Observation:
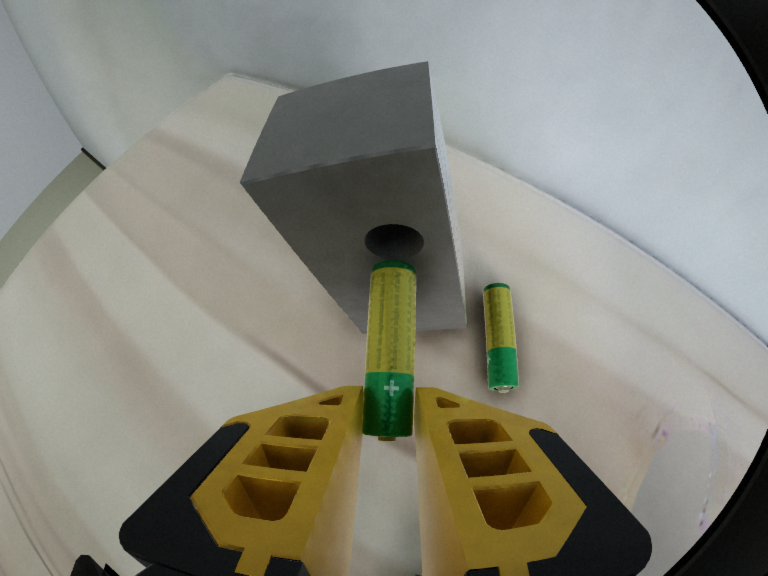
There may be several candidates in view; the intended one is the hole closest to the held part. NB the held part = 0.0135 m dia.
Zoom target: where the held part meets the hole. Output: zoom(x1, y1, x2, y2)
zoom(250, 150, 570, 470)
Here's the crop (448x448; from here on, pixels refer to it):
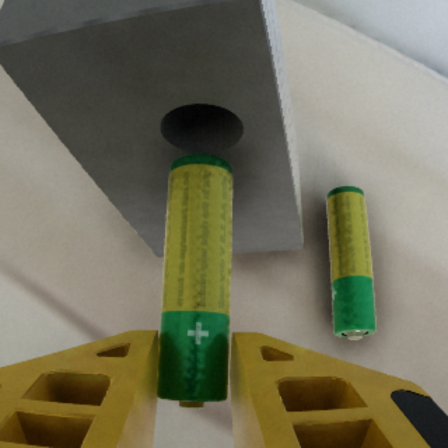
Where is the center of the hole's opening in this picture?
[201, 129]
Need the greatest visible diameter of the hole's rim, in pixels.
84 px
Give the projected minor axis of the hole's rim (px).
49 px
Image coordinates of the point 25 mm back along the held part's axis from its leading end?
[196, 278]
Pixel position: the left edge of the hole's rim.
[159, 128]
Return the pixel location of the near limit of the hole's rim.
[202, 103]
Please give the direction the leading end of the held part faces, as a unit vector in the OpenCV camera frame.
[0.04, -0.93, 0.36]
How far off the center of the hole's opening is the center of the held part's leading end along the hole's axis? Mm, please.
2.3 mm
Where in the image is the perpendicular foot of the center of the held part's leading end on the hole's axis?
[201, 139]
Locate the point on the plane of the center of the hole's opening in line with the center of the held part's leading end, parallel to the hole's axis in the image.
[201, 155]
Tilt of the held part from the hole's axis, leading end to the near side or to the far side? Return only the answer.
Near side
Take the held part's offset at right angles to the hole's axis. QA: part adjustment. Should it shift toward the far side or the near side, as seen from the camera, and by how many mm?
Near side, 9.4 mm
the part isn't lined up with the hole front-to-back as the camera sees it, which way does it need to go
forward, toward the camera
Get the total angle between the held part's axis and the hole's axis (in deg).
7°
